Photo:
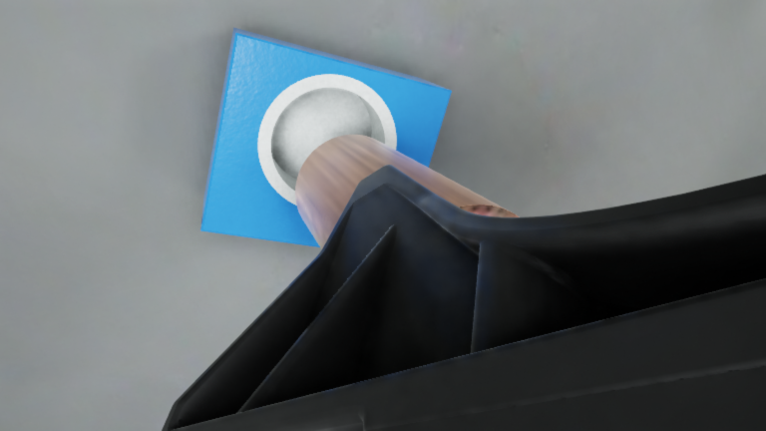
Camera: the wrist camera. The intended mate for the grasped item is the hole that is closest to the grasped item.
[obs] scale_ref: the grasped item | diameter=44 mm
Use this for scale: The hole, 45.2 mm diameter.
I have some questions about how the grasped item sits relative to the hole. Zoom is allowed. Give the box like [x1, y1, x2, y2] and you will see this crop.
[130, 0, 480, 350]
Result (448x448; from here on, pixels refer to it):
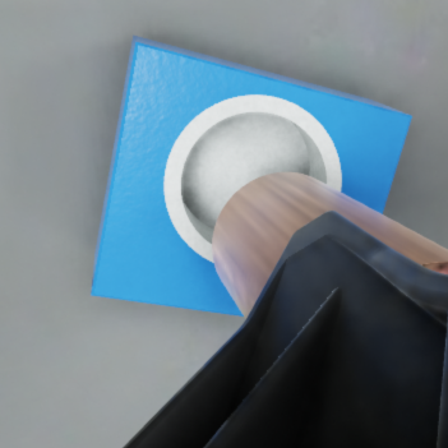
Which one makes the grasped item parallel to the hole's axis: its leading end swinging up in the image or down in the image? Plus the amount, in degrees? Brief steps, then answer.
Leading end at [283, 243]
10 mm back along its center line: [292, 251]
If it were straight, that would be at [290, 254]
The difference has a component of 1.9 px up in the image
At about 3.19 px/mm, that's 1.9 / 3.19 = 0.6 mm
Its rear end leans asin(0.6 / 10) = 3° that way, so its leading end points down in the image
So: up, 3°
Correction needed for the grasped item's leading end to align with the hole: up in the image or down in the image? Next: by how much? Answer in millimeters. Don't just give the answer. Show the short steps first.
Leading end at [283, 243], hole at [255, 187]
Gap along the axis ≈ 8.0 mm
Pushed straight in, it lands at [277, 235]
Its miss has a component of 49.6 px down in the image
Scale that way ≈ 3.08 px/mm
Offset = 49.6 / 3.08 = 16.1 mm
So: up, 16.1 mm
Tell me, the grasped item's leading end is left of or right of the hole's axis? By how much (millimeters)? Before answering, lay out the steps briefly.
Leading end at [283, 243], hole at [255, 187]
Gap along the axis ≈ 8.0 mm
Pushed straight in, it lands at [277, 235]
Its miss has a component of 20.1 px right
Scale that way ≈ 3.16 px/mm
Offset = 20.1 / 3.16 = 6.4 mm
So: right, 6.4 mm
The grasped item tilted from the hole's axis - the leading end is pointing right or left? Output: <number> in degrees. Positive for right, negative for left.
-4
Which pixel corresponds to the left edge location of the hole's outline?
[181, 192]
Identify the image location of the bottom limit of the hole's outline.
[258, 256]
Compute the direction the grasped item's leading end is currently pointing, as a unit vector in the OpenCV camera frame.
[-0.33, -0.30, 0.89]
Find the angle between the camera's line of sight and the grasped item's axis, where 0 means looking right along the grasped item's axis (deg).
22°
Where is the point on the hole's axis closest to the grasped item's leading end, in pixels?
[260, 193]
